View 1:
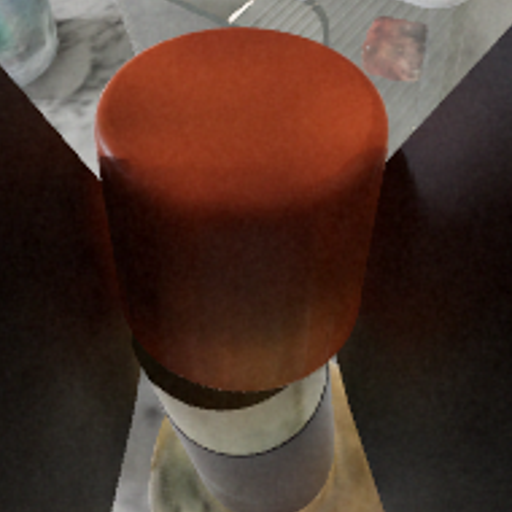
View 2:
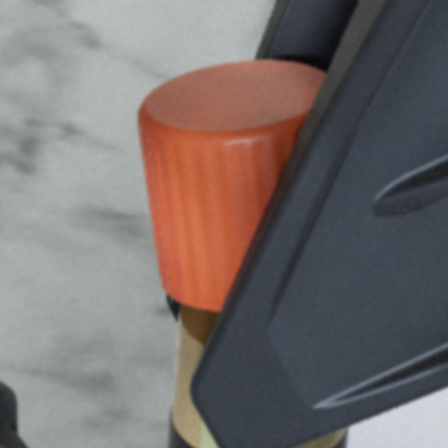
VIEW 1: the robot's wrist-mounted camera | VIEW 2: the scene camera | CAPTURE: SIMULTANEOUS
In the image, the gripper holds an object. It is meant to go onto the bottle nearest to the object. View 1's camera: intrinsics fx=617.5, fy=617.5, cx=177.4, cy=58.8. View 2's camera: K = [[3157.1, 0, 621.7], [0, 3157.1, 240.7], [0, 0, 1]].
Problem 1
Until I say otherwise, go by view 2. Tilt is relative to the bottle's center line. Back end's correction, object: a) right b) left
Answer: a
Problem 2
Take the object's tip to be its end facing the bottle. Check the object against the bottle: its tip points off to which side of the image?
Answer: Right
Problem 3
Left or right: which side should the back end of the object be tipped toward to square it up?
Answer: Right
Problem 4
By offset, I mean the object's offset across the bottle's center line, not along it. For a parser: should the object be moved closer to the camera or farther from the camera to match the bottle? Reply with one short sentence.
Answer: It should be moved closer to the camera.
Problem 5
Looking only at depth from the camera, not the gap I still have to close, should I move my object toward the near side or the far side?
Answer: Toward the near side.
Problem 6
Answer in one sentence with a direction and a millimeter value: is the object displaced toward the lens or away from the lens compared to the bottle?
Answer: It is displaced 2.1 mm away from the lens.
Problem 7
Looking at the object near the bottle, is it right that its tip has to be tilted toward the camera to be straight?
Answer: No
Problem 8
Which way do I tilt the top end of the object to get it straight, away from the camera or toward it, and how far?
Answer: Toward the camera, 6 degrees
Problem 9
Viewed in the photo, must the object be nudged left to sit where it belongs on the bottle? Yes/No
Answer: No
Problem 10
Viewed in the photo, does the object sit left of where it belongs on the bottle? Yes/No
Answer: Yes
